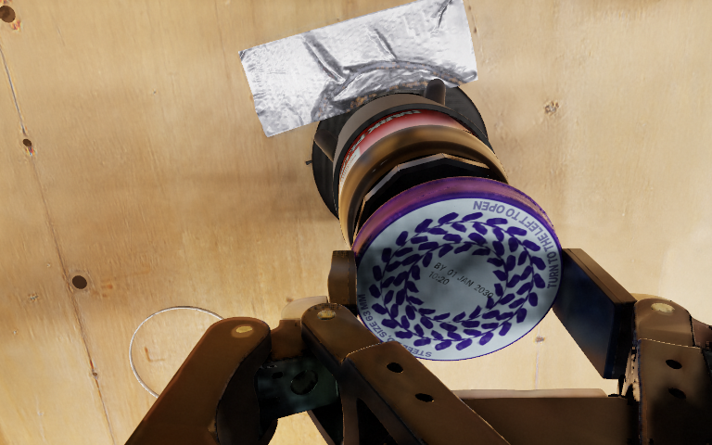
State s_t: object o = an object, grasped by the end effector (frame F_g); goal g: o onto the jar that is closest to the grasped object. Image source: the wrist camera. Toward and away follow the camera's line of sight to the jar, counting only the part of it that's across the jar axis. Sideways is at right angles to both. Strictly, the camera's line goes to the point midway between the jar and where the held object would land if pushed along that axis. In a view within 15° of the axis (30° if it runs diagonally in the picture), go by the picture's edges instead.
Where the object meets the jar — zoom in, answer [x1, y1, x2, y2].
[230, 70, 590, 430]
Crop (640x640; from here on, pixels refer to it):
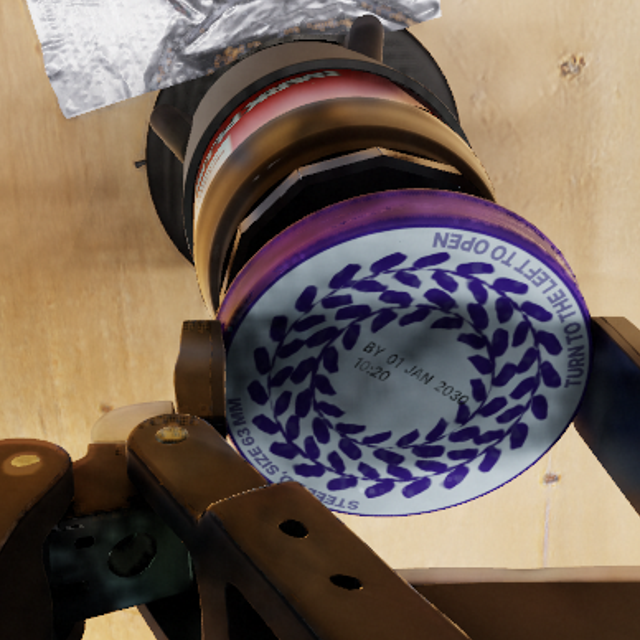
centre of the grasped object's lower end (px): (394, 352)
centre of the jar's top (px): (375, 307)
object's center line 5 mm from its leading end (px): (399, 370)
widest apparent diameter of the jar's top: 308 px
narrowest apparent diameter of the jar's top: 279 px
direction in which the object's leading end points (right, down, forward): [-0.02, -0.53, 0.85]
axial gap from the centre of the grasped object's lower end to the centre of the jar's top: 16.4 mm
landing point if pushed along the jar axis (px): (379, 318)
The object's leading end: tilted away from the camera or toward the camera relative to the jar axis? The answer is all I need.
toward
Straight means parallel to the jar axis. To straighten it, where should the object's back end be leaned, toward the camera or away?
It should be leaned toward the camera.
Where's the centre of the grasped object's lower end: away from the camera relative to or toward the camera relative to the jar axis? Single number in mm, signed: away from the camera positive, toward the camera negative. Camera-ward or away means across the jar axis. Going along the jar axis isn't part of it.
2.4
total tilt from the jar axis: 13°
